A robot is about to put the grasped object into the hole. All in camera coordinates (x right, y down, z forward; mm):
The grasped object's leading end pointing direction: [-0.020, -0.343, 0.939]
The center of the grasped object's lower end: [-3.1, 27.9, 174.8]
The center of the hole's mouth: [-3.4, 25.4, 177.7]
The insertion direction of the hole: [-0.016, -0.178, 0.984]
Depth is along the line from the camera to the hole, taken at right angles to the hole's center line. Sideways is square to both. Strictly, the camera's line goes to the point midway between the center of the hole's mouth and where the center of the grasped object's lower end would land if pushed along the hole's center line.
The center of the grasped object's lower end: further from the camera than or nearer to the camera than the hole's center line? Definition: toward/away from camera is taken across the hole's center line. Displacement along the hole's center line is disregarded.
further
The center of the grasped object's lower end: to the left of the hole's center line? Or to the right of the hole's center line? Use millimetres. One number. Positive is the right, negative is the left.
0
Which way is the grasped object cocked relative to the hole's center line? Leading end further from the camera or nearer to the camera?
nearer
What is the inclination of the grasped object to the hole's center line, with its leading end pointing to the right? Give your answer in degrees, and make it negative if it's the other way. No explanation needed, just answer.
0
